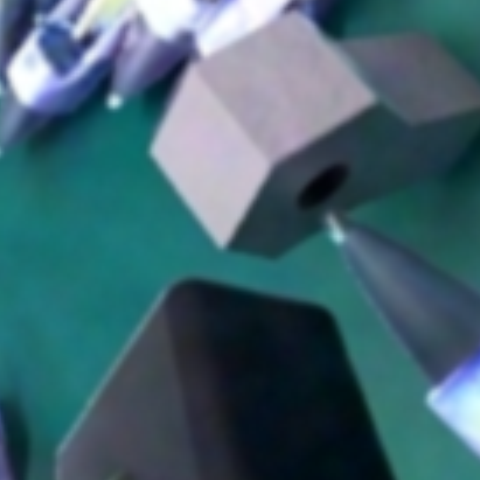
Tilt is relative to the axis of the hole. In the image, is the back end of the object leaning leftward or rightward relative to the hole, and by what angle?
Rightward, 7°
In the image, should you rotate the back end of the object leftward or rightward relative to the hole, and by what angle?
Leftward, 7°
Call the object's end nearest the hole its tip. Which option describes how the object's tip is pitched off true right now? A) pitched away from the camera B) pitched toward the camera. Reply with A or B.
B
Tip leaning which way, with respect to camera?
Toward the camera.
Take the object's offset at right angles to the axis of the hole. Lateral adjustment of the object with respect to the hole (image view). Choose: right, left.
Right
